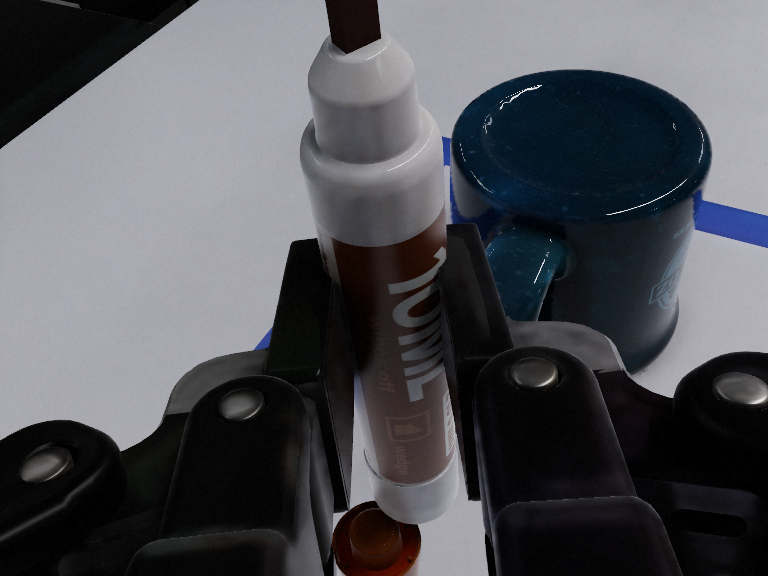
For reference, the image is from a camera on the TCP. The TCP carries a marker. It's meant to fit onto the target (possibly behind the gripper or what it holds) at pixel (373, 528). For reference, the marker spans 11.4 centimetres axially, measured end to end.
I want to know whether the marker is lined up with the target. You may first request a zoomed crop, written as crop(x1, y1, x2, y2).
crop(310, 316, 570, 576)
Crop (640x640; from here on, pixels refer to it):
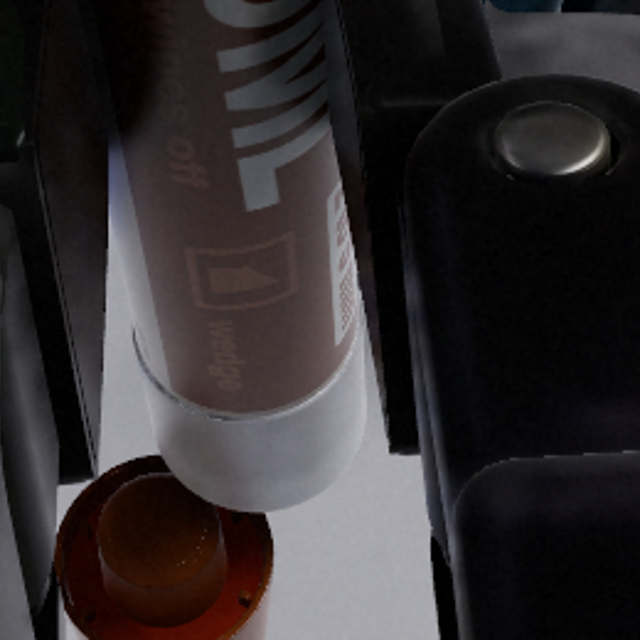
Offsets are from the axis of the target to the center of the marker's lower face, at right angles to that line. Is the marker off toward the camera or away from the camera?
away from the camera
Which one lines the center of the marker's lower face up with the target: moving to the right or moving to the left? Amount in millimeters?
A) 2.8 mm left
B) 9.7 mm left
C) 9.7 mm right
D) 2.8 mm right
B
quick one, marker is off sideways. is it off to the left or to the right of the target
to the right
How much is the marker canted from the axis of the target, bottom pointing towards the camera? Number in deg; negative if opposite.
-4
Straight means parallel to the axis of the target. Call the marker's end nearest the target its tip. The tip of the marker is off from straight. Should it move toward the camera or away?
toward
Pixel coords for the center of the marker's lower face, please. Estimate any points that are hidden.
(259, 412)
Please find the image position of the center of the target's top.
(157, 523)
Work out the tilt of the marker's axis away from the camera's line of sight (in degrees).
26
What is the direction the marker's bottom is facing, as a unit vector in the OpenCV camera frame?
[0.09, 0.64, 0.76]
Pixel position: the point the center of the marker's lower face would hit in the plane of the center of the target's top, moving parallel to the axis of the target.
(261, 435)
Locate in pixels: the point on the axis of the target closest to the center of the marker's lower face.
(153, 500)
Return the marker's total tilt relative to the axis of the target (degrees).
4
